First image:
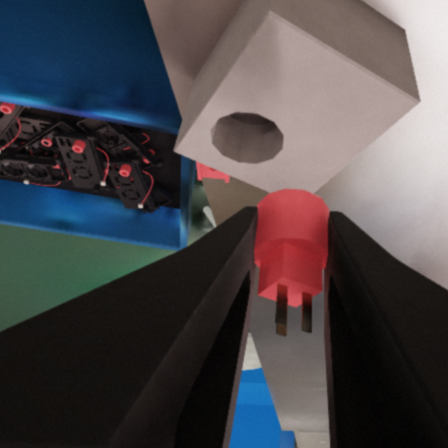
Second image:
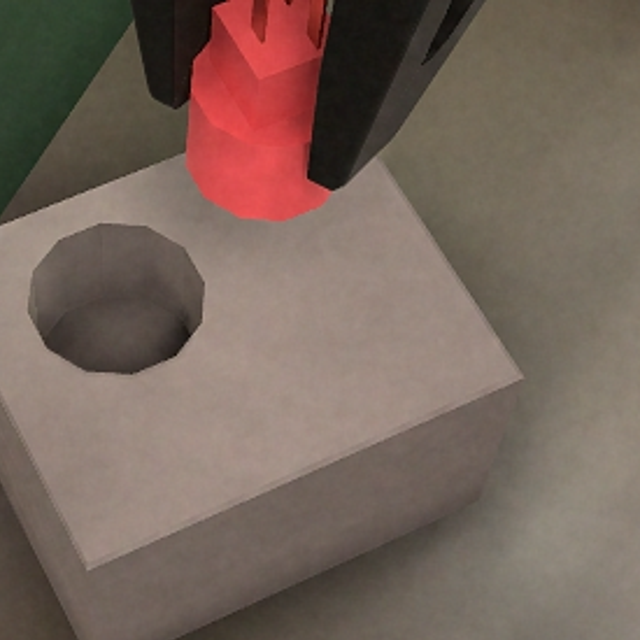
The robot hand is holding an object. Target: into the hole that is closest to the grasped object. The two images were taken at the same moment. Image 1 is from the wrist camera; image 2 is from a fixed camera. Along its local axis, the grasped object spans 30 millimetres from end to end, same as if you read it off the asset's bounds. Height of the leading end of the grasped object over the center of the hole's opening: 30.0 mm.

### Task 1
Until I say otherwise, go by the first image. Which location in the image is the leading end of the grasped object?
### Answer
(292, 209)
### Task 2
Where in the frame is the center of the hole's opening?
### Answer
(247, 139)
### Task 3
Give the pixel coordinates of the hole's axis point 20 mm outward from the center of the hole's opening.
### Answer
(239, 192)
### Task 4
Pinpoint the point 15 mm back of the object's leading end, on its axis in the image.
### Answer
(290, 265)
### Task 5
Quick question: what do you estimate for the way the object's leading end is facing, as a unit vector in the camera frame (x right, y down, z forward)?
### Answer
[0.03, -0.74, 0.67]
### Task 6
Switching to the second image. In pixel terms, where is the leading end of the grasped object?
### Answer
(265, 158)
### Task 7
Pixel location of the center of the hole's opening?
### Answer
(116, 297)
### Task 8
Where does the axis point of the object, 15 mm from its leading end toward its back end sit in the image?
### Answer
(275, 69)
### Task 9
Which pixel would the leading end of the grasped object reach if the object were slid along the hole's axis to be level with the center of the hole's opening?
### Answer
(251, 305)
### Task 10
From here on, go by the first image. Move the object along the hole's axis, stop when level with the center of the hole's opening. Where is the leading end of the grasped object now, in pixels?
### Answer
(297, 122)
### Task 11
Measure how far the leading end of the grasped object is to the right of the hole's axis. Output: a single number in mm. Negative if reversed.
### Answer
13.9
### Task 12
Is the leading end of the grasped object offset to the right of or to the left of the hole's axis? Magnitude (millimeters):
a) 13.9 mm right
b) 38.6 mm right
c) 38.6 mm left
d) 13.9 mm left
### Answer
a
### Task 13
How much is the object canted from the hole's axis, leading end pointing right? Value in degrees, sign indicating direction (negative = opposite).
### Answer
-1
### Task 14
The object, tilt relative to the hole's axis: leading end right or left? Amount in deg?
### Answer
1 degree left
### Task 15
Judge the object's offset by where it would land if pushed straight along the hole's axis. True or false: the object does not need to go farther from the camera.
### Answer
False
